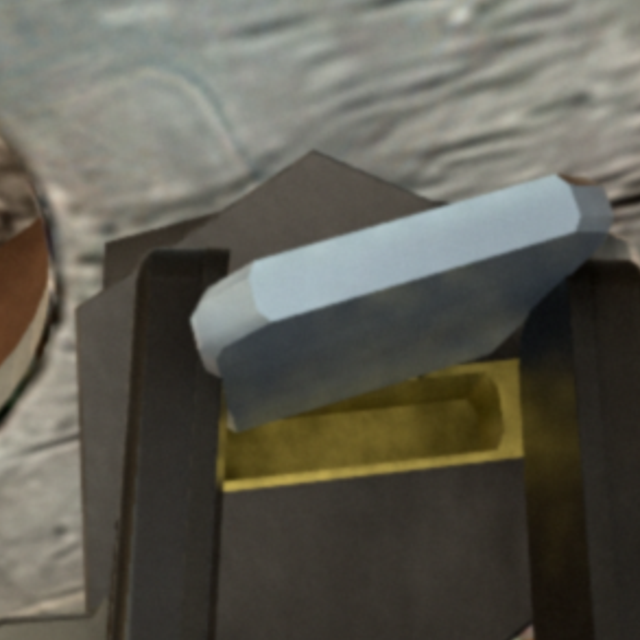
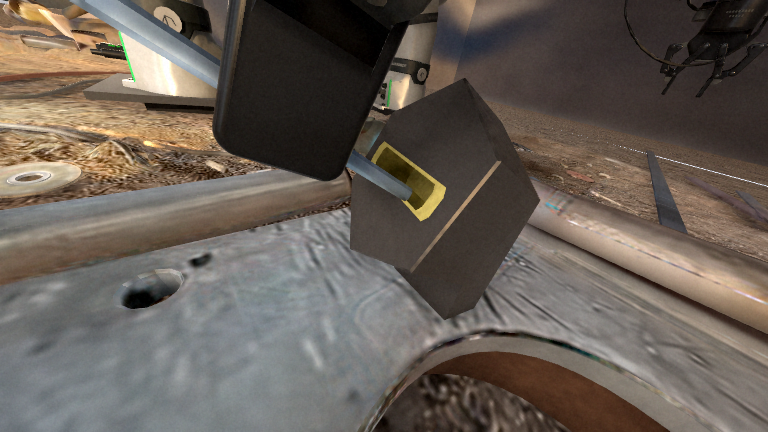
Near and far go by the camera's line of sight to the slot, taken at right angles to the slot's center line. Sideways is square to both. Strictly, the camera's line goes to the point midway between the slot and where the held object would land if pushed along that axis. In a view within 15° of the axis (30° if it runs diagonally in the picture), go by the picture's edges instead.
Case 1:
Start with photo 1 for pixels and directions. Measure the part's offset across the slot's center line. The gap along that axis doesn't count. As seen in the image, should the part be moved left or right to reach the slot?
Left

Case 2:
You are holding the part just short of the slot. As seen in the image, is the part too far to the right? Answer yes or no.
Yes

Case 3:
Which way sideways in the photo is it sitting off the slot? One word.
right

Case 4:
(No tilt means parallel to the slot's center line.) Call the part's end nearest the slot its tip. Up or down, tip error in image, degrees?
Up 3.7°

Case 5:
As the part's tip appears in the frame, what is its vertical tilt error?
Tip tilted up

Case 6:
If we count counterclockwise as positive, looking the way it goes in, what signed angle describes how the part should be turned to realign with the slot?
-10.8°

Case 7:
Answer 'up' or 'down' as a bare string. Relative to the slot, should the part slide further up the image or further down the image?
down

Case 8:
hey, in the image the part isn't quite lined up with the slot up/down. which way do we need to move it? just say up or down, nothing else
down

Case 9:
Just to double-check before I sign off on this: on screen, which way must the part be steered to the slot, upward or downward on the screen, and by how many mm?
Downward, 5 mm

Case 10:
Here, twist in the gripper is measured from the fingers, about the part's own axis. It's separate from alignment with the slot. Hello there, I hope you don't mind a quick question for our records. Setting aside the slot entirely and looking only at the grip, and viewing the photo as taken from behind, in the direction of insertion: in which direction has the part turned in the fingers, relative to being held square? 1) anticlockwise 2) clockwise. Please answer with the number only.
1

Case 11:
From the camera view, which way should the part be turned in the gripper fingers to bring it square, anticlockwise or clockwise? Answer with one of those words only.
clockwise

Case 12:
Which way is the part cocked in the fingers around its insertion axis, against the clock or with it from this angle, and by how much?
Against the clock, 18.1°
